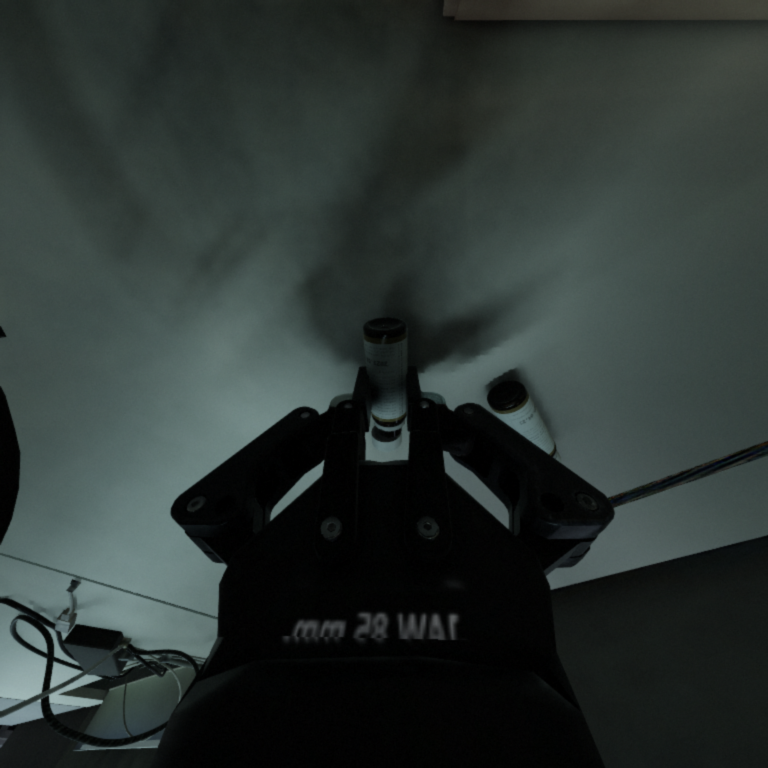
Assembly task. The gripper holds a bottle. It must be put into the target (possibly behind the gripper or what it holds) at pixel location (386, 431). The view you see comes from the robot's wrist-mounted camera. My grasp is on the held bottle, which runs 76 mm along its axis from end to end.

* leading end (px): (390, 429)
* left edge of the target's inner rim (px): (373, 431)
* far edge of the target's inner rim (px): (386, 422)
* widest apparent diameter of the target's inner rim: 25 px
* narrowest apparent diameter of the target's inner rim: 17 px
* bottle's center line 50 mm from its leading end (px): (386, 367)
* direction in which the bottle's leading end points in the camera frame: [0.05, 0.83, 0.55]

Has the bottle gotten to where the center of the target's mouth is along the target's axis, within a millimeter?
no
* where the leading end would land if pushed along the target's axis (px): (390, 433)
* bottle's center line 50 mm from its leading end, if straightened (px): (387, 366)

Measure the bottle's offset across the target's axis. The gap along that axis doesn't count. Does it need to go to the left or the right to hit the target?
left

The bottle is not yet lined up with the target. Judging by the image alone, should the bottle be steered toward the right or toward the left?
Toward the left

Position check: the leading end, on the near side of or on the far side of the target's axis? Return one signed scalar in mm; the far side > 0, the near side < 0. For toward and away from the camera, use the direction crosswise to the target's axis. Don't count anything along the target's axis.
-1.9

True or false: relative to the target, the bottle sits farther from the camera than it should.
False
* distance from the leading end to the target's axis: 3.3 mm
